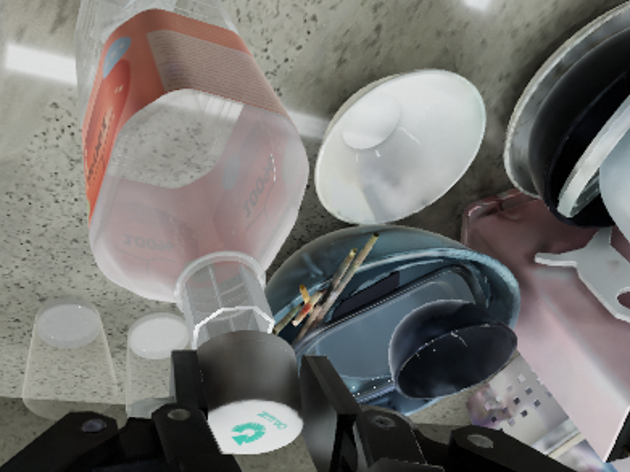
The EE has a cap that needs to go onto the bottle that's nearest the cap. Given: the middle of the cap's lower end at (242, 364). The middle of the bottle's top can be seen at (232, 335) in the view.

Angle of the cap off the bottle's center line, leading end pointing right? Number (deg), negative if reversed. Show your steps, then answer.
Leading end at (242, 364)
20 mm back along its center line: (247, 419)
If it were straight, that would be at (258, 418)
The difference has a component of 10.6 px left
At about 3.52 px/mm, that's 10.6 / 3.52 = 3.0 mm
Its rear end leans asin(3.0 / 20) = 9° that way, so its leading end points right
=> 9

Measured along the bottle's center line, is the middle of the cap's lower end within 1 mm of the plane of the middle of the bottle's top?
no
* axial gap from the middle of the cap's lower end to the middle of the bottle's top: 11.9 mm
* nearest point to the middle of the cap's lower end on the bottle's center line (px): (241, 363)
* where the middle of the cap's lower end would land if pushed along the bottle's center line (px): (233, 335)
